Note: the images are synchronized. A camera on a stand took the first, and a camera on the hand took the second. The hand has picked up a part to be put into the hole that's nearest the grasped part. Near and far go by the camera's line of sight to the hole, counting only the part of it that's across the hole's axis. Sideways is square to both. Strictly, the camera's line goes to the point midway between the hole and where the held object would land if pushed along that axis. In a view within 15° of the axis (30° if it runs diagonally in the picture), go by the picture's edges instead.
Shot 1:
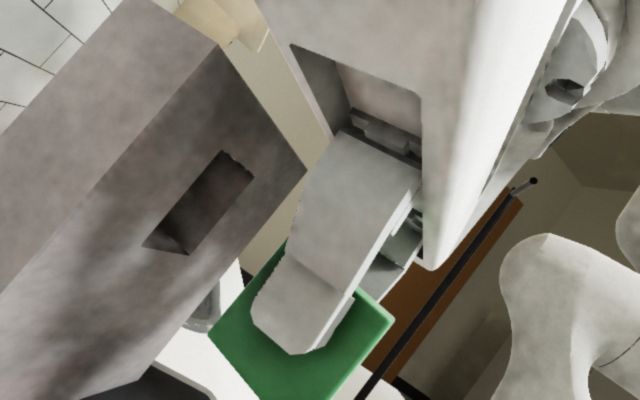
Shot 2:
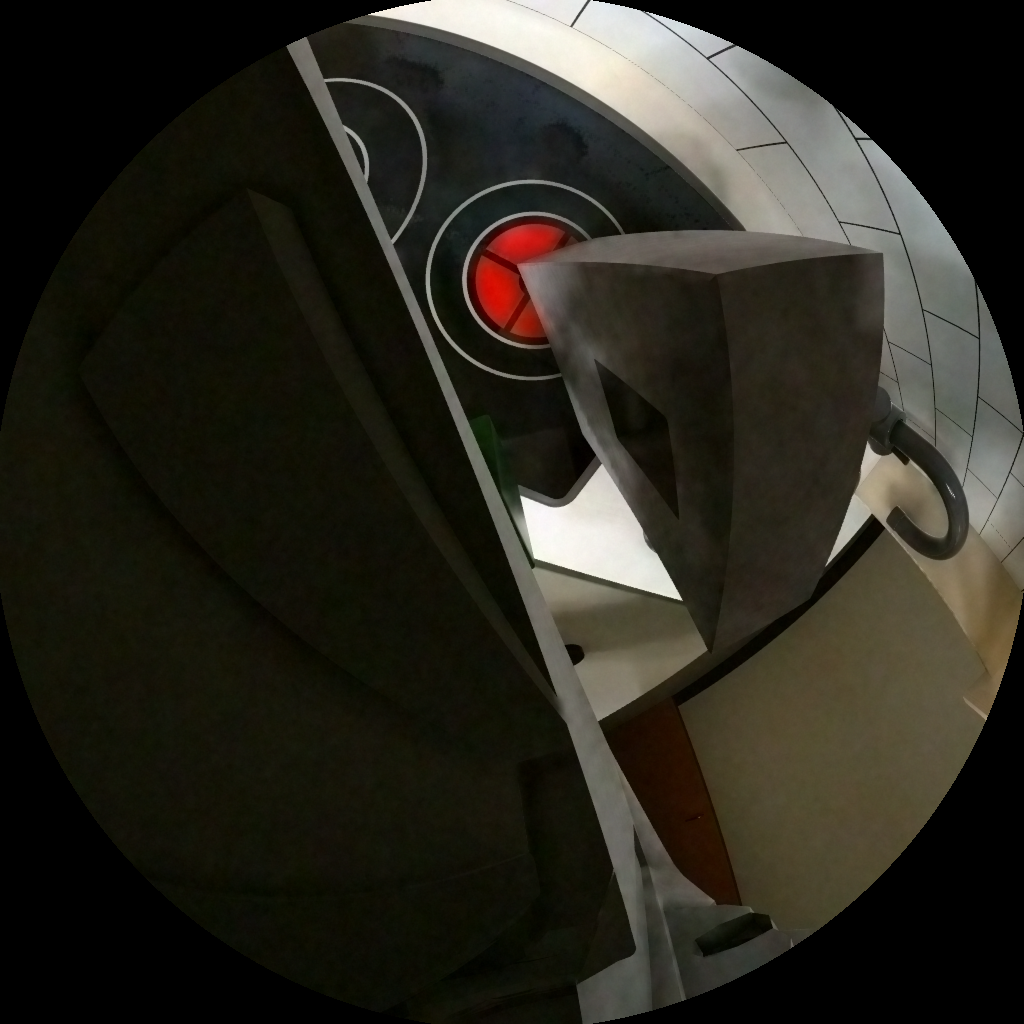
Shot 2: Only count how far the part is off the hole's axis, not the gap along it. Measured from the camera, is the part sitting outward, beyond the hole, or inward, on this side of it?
Outward
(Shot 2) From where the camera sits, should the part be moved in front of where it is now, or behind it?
in front
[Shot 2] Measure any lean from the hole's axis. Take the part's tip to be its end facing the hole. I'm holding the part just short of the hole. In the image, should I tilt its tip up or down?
Up
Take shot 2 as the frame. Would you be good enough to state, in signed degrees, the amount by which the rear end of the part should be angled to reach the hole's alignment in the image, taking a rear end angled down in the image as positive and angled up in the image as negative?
+4°
